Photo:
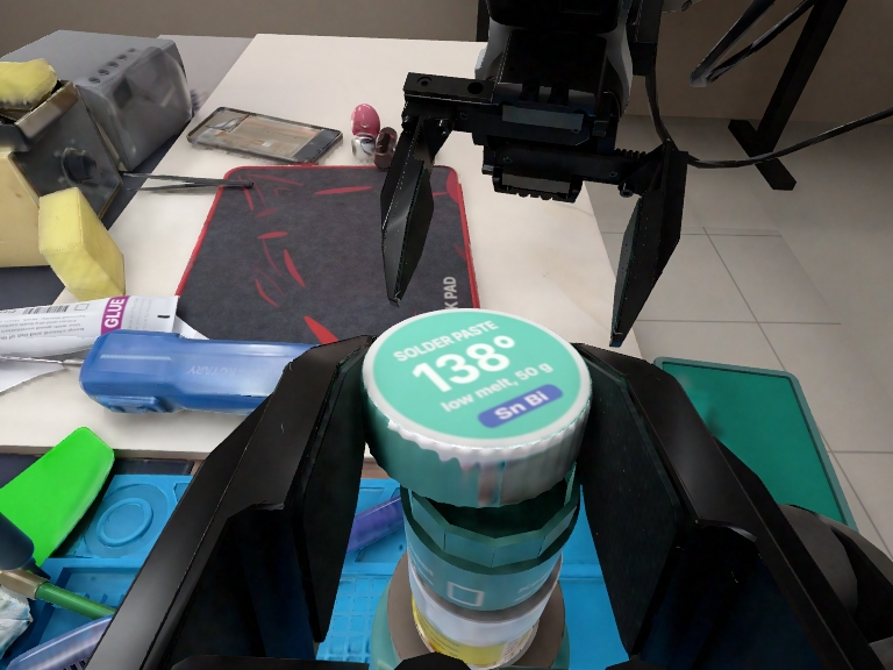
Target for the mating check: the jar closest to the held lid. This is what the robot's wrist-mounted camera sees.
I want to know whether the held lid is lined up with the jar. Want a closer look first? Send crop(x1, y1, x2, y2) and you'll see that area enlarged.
crop(260, 220, 710, 670)
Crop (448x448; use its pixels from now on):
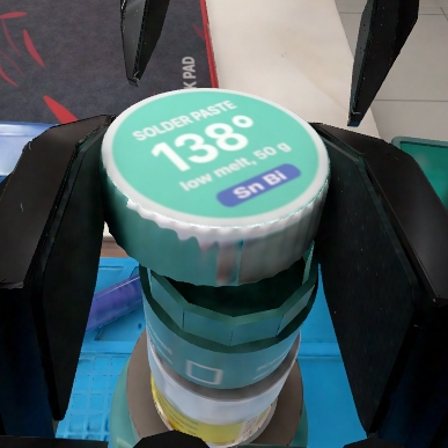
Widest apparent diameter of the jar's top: 179 px
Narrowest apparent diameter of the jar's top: 154 px
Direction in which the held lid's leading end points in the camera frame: [-0.04, 0.83, 0.56]
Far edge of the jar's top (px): (240, 167)
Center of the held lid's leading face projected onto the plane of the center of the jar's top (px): (208, 220)
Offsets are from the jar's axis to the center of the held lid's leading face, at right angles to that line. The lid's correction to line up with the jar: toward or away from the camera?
Toward
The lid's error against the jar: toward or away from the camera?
Away
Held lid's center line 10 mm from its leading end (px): (214, 155)
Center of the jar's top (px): (232, 236)
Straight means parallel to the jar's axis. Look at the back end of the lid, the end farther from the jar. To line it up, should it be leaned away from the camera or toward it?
Toward it
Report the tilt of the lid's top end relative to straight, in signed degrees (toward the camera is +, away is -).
-12.3°
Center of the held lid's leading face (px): (210, 199)
